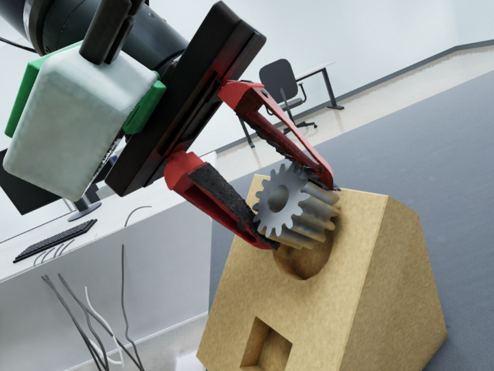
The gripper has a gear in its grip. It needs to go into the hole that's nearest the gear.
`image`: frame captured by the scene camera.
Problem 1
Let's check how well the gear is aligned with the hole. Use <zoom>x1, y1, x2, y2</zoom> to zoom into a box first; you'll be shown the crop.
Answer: <zoom>240, 100, 470, 330</zoom>
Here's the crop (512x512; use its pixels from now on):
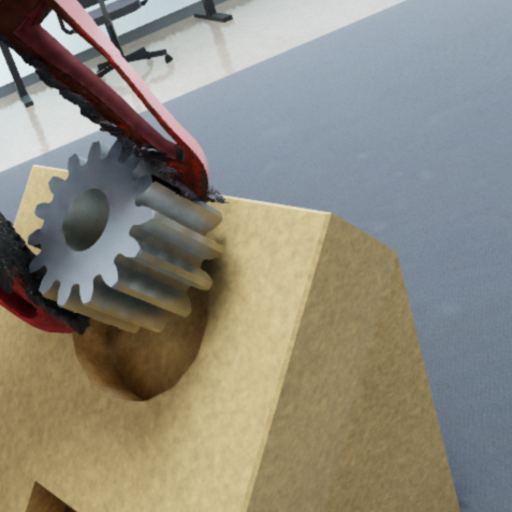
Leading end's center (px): [154, 252]
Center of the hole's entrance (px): [133, 312]
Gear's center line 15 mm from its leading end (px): [114, 233]
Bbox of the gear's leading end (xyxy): [95, 176, 224, 333]
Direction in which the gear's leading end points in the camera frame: [0.77, 0.35, 0.54]
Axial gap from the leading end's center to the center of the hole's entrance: 3.7 mm
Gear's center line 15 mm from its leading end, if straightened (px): [116, 237]
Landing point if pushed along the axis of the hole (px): [163, 255]
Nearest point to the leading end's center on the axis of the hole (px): [124, 310]
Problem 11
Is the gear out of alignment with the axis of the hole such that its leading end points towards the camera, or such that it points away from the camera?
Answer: Towards
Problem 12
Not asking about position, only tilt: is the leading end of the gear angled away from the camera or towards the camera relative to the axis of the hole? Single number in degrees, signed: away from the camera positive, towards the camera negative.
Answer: -5
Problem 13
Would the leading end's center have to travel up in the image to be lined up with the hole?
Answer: No
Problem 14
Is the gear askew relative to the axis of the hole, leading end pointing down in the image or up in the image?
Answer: Down
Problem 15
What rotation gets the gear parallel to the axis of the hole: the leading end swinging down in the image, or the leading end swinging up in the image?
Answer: Up
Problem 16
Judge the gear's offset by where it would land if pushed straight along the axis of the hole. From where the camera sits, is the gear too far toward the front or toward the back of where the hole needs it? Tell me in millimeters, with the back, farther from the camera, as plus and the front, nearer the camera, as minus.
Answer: -3.6 mm
